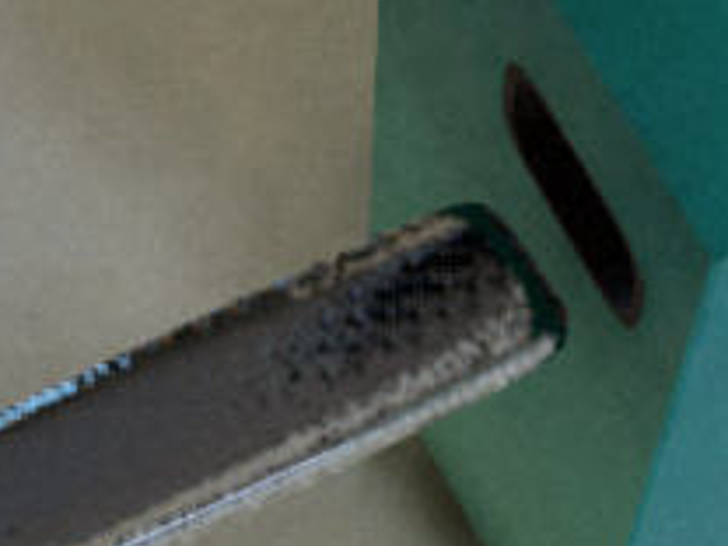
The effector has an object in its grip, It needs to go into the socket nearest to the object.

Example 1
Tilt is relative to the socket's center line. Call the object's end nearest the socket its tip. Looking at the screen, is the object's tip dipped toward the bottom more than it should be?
No

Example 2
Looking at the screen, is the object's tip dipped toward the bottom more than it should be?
No

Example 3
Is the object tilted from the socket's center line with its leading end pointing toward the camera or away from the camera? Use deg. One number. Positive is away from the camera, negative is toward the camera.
+3

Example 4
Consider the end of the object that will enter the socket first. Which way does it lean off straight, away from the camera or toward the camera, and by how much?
Away from the camera, 3°
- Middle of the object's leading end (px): (534, 267)
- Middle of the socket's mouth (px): (571, 196)
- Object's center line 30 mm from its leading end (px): (181, 434)
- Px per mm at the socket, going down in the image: 13.2
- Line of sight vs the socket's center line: 71°
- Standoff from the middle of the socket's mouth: 5 mm
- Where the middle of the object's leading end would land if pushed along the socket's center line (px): (591, 245)
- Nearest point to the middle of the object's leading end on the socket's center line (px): (514, 218)
